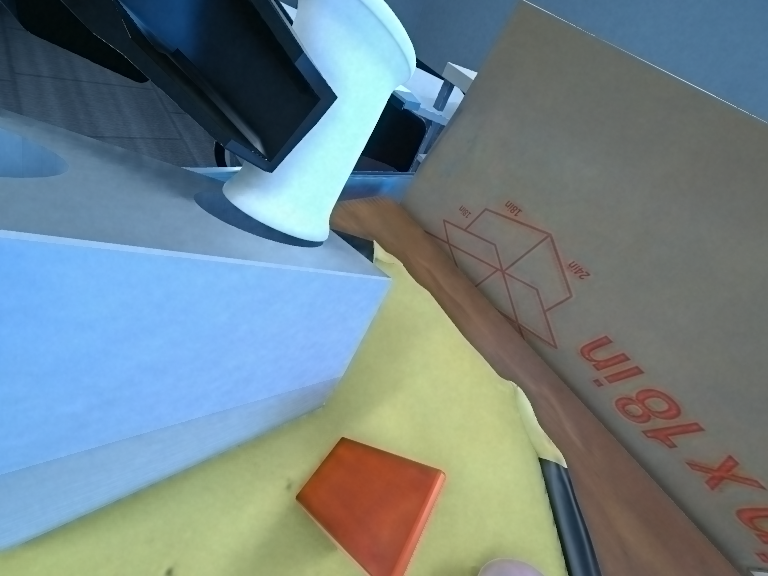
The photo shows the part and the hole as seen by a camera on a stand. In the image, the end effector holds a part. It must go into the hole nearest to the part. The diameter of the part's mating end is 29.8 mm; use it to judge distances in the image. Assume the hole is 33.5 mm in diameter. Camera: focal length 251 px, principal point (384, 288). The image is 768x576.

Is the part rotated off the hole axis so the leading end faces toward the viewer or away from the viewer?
Away
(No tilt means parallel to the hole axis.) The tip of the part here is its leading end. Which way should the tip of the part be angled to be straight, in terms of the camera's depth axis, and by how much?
Toward the camera, 3°
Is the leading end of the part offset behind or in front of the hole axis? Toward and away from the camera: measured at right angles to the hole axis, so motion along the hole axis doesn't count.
Behind
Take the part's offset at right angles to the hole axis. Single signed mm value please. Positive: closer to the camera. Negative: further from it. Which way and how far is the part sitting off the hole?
-2
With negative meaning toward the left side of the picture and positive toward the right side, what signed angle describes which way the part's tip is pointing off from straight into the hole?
-4°
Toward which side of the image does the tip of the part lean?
Left
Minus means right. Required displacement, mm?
3 mm
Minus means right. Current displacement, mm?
-3 mm
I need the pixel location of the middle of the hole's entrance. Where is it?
(266, 219)
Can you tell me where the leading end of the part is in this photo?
(280, 213)
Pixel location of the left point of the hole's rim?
(196, 193)
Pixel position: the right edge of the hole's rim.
(323, 240)
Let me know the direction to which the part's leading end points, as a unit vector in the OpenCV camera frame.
[-0.52, 0.79, 0.32]
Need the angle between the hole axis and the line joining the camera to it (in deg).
75
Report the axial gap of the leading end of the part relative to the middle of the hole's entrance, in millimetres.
2
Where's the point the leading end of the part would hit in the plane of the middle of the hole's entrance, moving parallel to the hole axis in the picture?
(277, 221)
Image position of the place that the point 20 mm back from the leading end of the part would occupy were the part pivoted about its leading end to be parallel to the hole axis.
(303, 144)
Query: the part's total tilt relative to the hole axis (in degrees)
5
